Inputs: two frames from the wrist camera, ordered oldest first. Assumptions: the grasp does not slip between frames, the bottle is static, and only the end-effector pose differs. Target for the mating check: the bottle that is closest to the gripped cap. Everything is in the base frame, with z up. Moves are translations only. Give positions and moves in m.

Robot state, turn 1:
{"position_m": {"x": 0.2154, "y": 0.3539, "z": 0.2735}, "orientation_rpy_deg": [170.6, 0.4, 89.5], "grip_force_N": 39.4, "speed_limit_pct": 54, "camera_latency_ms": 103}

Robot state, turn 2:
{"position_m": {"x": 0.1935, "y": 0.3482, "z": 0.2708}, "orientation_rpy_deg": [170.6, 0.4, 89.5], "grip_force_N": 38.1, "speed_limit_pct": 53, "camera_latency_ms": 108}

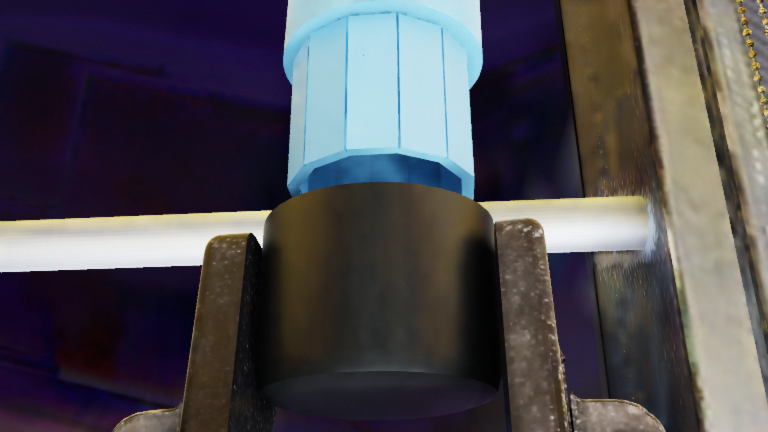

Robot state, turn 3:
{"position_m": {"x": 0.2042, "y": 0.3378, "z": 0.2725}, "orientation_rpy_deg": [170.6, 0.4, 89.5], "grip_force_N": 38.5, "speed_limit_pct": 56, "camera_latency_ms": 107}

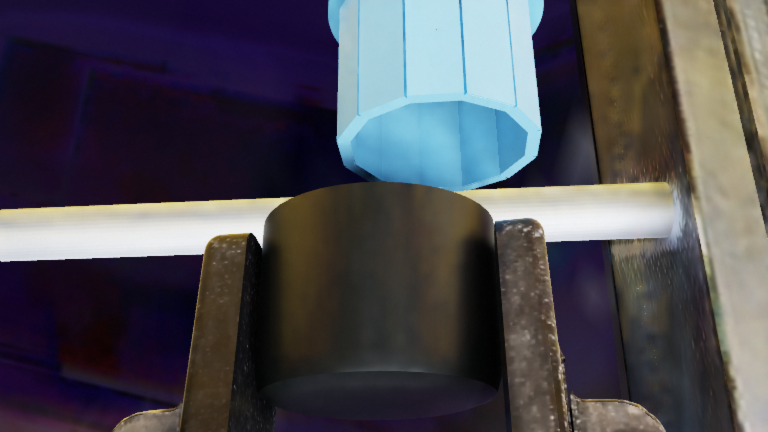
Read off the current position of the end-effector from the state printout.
{"x": 0.2042, "y": 0.3378, "z": 0.2725}
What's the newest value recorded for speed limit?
56%
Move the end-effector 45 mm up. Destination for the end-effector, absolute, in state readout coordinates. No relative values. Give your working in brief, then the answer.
Now at {"x": 0.2042, "y": 0.3378, "z": 0.2725}
Move by {"x": 0.0000, "y": 0.0000, "z": 0.0450}
x: 0.2042 + 0.0000 = 0.2042
y: 0.3378 + 0.0000 = 0.3378
z: 0.2725 + 0.0450 = 0.3175
Final answer: {"x": 0.2042, "y": 0.3378, "z": 0.3175}
